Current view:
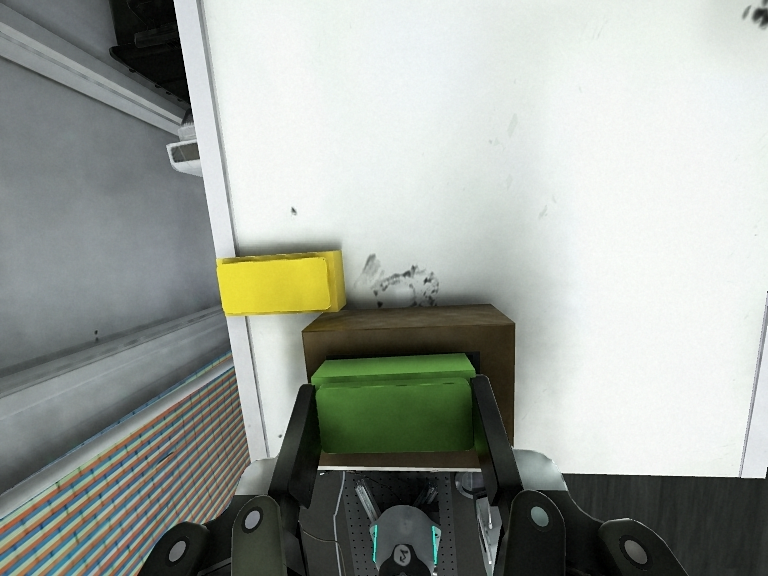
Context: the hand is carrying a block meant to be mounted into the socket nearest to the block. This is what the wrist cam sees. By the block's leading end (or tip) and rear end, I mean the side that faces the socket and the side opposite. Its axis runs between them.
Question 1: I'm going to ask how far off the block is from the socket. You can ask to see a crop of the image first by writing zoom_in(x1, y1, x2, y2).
zoom_in(280, 230, 550, 500)
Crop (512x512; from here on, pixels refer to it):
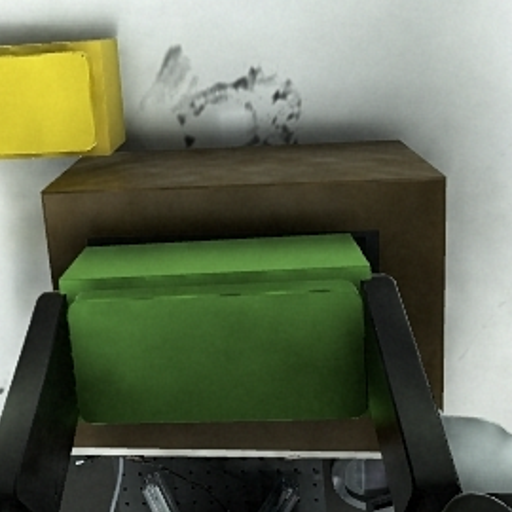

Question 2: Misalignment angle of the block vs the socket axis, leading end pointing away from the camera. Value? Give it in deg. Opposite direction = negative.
5

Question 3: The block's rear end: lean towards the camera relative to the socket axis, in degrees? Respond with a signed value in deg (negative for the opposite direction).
5

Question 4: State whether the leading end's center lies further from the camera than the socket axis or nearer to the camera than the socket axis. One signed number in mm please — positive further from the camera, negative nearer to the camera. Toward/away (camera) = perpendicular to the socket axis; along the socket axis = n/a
-0.6

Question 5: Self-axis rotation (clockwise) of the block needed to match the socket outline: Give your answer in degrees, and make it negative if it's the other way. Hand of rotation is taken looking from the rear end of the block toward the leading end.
1

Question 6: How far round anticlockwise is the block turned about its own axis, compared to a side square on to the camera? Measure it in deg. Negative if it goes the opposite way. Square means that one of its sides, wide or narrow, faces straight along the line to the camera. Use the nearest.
9

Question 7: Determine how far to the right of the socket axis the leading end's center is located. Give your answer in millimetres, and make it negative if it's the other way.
-3.1

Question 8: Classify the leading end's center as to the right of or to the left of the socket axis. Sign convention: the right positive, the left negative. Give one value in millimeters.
-3.1

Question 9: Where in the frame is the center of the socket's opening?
(232, 301)

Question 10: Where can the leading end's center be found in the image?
(220, 303)

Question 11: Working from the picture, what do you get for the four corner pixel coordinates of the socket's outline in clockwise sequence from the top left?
(99, 243), (365, 236), (367, 360), (111, 361)

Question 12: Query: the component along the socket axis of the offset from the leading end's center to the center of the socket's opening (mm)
2.4
